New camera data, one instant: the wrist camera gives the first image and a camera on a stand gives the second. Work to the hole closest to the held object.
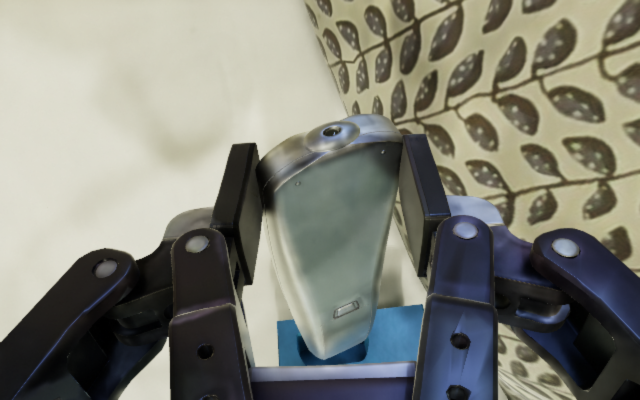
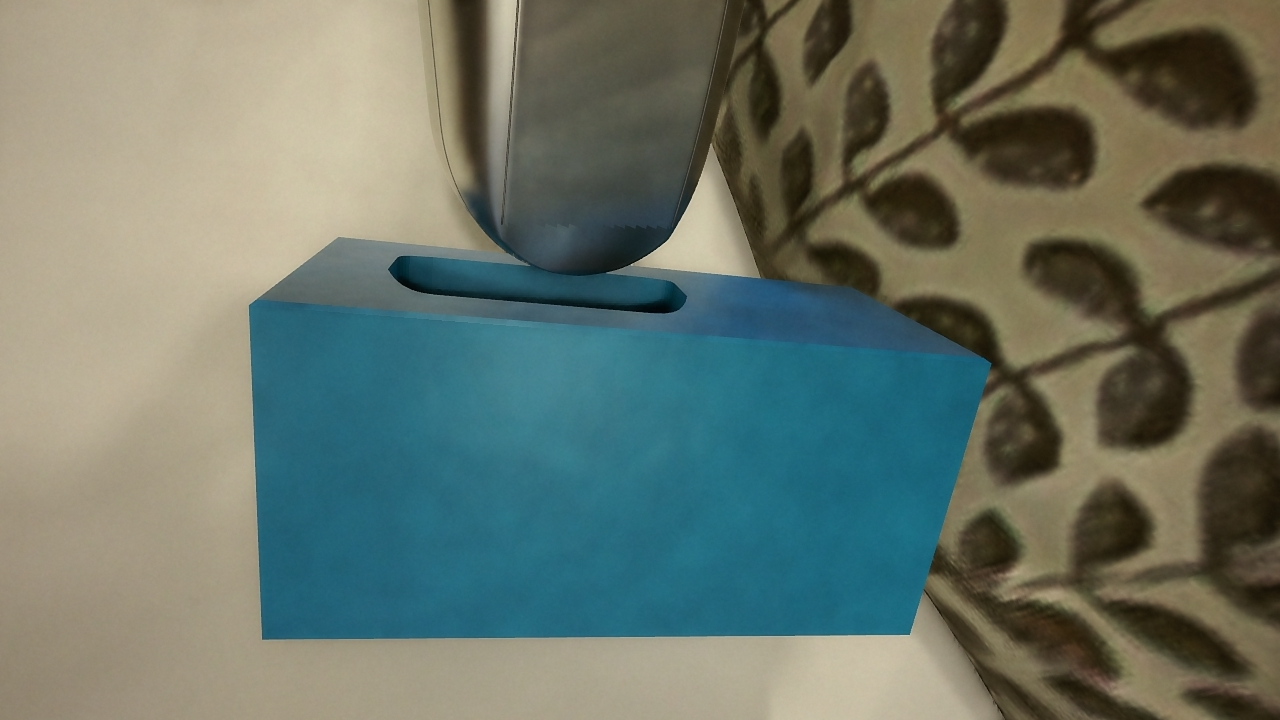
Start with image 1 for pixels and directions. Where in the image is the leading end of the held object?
x=338, y=344

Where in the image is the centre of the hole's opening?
x=333, y=345

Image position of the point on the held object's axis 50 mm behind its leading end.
x=337, y=309

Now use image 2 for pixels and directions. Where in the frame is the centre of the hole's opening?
x=543, y=283

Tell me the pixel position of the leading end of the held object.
x=568, y=265

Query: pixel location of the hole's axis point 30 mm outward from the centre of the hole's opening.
x=564, y=53

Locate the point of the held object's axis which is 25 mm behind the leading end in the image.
x=586, y=73

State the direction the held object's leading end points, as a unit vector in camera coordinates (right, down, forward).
[-0.13, 0.91, 0.40]

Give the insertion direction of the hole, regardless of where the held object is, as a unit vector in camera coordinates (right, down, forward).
[-0.13, 0.94, 0.31]

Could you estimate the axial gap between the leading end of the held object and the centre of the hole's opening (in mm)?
3 mm

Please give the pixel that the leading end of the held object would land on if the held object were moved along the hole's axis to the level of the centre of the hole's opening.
x=565, y=287

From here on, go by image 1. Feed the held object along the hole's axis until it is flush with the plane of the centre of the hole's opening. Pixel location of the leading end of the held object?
x=338, y=346

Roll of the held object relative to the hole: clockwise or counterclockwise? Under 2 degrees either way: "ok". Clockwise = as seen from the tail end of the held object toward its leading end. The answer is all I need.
Counterclockwise

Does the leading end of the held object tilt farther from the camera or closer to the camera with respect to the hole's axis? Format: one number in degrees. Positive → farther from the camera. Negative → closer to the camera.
6

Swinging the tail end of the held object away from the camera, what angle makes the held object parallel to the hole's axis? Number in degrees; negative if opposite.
6

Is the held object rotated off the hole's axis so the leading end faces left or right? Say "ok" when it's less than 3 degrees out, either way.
ok

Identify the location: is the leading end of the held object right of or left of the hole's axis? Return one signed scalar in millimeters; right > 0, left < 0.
3

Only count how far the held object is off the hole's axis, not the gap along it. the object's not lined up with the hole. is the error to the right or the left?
to the right

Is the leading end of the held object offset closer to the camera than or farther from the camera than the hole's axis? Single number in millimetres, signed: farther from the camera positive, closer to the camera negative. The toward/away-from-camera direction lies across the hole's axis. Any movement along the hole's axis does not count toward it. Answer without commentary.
-1
